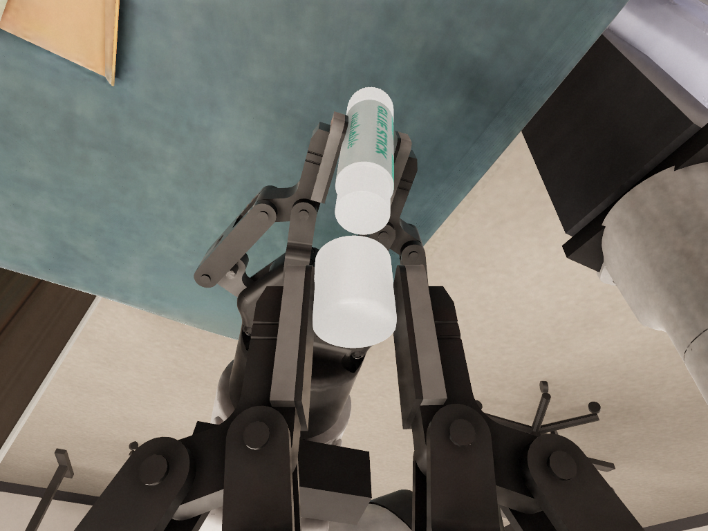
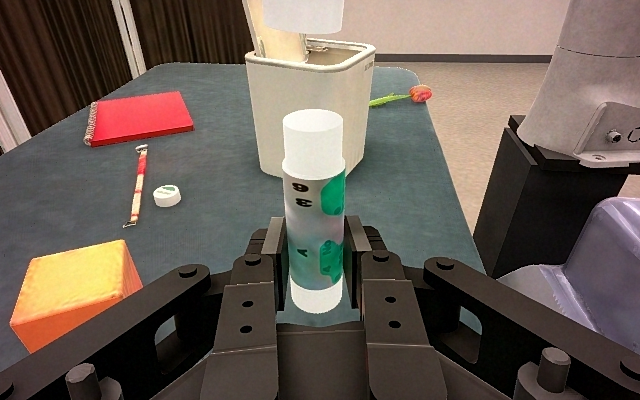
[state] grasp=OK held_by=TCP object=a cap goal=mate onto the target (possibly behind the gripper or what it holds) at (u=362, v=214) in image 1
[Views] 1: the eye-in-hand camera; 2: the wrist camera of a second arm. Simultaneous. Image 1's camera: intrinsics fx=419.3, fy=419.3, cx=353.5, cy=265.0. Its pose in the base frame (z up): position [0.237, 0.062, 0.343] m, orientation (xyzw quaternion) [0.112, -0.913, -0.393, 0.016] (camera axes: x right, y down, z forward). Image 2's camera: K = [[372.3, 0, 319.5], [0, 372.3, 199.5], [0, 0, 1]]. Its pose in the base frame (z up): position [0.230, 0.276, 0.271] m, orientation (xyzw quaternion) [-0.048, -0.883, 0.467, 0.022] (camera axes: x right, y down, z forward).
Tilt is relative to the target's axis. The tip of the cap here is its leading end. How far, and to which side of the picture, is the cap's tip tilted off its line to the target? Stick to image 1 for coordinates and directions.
4.7° to the left
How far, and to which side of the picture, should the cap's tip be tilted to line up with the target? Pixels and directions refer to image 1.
4.7° to the right
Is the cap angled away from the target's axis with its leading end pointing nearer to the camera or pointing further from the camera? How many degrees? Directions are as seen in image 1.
1.5 degrees nearer
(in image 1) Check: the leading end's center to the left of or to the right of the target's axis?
left
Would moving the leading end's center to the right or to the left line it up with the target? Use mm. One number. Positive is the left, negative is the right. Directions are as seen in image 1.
-1.9
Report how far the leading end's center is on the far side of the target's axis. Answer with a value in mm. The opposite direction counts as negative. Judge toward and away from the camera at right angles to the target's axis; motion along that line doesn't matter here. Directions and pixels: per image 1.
-3.7
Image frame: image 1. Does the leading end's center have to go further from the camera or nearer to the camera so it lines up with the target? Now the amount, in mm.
3.7 mm further
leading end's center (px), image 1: (353, 262)
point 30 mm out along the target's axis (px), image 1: (358, 274)
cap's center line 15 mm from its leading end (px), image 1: (354, 300)
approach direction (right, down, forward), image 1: [0.06, -0.72, 0.69]
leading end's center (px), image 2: (302, 25)
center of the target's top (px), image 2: (312, 119)
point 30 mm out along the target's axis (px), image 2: (311, 21)
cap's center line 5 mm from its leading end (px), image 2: (303, 7)
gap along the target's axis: 28.3 mm
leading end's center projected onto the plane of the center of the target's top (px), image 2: (304, 115)
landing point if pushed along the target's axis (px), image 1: (357, 205)
